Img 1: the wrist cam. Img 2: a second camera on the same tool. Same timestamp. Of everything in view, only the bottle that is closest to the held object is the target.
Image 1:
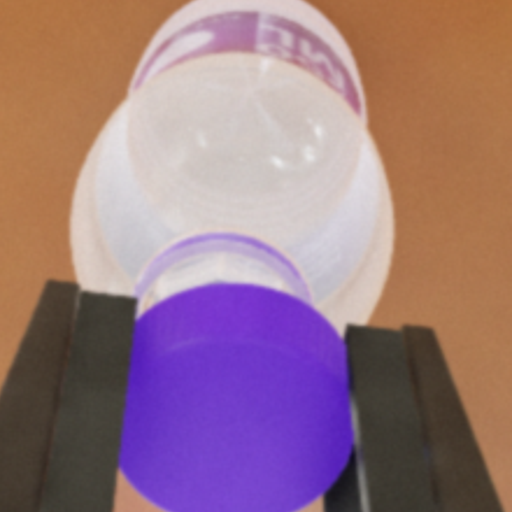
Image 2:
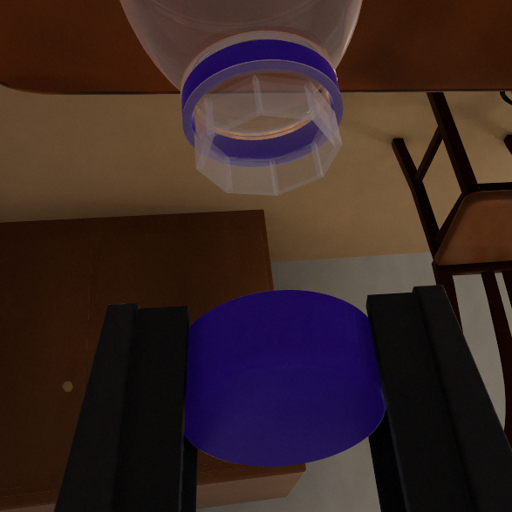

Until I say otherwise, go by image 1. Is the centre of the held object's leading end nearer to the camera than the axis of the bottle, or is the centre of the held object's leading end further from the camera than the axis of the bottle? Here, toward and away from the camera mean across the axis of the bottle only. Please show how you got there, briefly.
Image 1: leading end at (232, 383), bottle at (218, 352)
Image 2: leading end at (279, 352), bottle at (269, 156)
Let g be the gap along the axis, d the offset away from image 1's camera, and s the offset to the right in image 1
s ≈ 2.6 mm
In image 1 it looks 3.8 mm out along the axis: 0.35 g + 0.93 d - 0.01 s = 3.8
In image 2 it looks 32.2 mm out along the axis: 0.81 g - 0.59 d - 0.03 s = 32.2
Solving: g = 33.6 mm, d = -8.5 mm
=> Nearer
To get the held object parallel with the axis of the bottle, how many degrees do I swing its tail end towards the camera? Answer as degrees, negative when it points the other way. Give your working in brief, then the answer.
If it were straight, the held object would be seen about 22° from end-on
It's seen about 37° from end-on
Its tail end leans 37 - 22 = 15° further from the camera, so its leading end points nearer to the camera
=> 15
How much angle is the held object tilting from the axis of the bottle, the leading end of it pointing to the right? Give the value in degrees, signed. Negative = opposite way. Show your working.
Leading end at (232, 383)
10 mm back along its center line: (231, 429)
If it were straight, that would be at (229, 412)
The difference has a component of 3.6 px to the right
At about 7.79 px/mm, that's 3.6 / 7.79 = 0.5 mm
Its tail end leans asin(0.5 / 10) = 3° that way, so its leading end points to the left
=> -3
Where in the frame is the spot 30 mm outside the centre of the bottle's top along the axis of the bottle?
(208, 429)
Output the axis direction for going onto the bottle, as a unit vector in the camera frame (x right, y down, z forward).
[-0.02, -0.31, 0.95]
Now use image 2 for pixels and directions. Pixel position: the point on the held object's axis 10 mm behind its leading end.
(283, 409)
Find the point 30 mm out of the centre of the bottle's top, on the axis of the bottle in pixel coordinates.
(290, 309)
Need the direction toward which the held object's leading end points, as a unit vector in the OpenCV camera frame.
[-0.08, -0.63, 0.77]
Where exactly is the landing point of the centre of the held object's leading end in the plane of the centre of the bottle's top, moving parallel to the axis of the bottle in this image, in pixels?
(257, 184)
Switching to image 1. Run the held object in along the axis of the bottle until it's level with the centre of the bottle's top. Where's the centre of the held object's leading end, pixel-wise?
(239, 303)
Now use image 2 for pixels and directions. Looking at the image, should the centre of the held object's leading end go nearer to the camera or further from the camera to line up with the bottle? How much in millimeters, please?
8.5 mm nearer
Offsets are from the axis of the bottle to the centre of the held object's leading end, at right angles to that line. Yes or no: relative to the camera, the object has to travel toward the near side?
Yes
